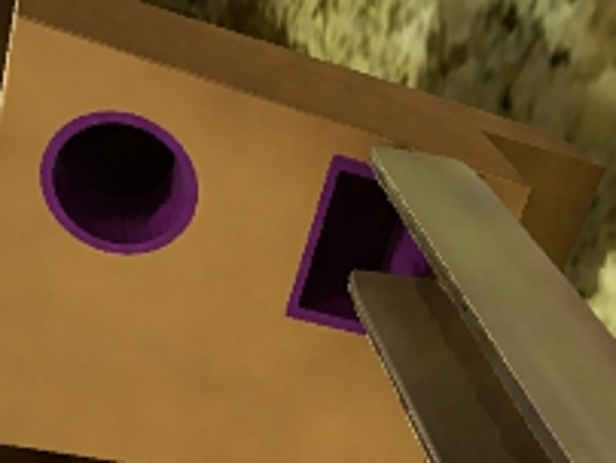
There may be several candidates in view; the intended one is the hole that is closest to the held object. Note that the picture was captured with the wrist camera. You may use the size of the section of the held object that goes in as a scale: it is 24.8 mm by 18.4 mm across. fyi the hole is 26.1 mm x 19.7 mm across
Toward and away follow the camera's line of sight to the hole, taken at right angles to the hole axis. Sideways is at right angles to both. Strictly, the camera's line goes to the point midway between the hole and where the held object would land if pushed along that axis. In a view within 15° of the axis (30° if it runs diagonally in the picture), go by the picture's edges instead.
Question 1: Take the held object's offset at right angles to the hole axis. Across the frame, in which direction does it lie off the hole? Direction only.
right
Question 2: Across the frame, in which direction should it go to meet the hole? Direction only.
left
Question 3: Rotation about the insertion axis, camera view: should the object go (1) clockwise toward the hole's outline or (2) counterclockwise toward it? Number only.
1
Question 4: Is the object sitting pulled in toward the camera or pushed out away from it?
Pulled in toward the camera, 4.4 mm.
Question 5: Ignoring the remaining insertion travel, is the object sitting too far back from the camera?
No.
